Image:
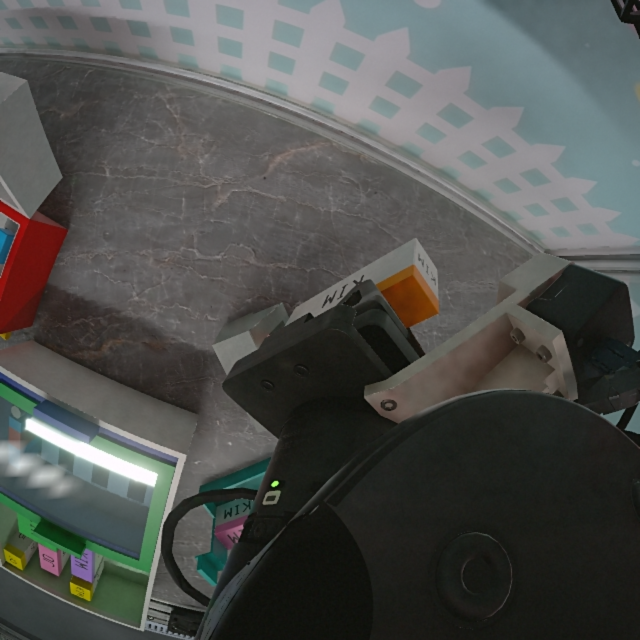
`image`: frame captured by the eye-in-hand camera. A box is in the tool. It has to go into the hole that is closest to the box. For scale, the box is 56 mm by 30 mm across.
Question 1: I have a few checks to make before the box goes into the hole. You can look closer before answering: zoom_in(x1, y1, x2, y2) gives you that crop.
zoom_in(210, 180, 470, 440)
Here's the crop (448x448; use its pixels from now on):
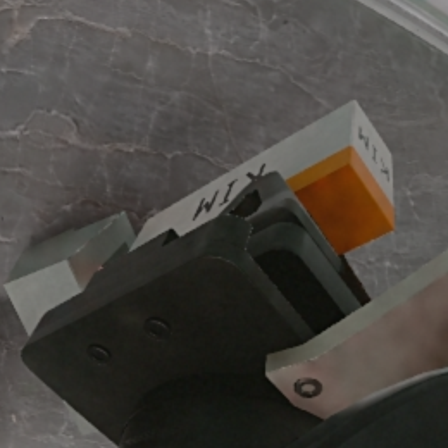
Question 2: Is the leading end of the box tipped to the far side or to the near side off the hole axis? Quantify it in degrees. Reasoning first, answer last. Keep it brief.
If it were straight, the box would be seen about 72° from end-on
It's seen about 51° from end-on
Its tail end leans 72 - 51 = 21° to the near side, so its leading end points to the far side
Final answer: far side, 21°
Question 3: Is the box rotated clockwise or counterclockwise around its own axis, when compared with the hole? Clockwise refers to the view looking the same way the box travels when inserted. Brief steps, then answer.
Across its leading end, its midline runs from [127, 253] to [168, 297]
Matched to the hole, that would run from [130, 249] to [165, 301]
So it's rolled about 15° counterclockwise
Final answer: counterclockwise
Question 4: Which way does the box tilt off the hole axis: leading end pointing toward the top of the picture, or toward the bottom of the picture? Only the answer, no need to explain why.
down
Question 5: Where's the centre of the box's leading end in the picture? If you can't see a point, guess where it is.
[147, 275]
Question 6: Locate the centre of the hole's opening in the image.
[124, 290]
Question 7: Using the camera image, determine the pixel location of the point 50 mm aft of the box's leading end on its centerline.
[229, 233]
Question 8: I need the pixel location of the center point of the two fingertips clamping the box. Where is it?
[294, 222]
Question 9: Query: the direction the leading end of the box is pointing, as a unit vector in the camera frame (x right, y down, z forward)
[-0.73, 0.39, 0.56]
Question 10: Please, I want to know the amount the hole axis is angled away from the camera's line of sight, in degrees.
69°
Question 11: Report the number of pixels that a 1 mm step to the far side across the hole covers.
0.8
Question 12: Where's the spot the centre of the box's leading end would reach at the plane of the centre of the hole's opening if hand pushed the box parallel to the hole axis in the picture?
[125, 283]
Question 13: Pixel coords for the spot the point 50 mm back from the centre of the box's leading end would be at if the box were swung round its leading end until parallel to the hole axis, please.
[246, 239]
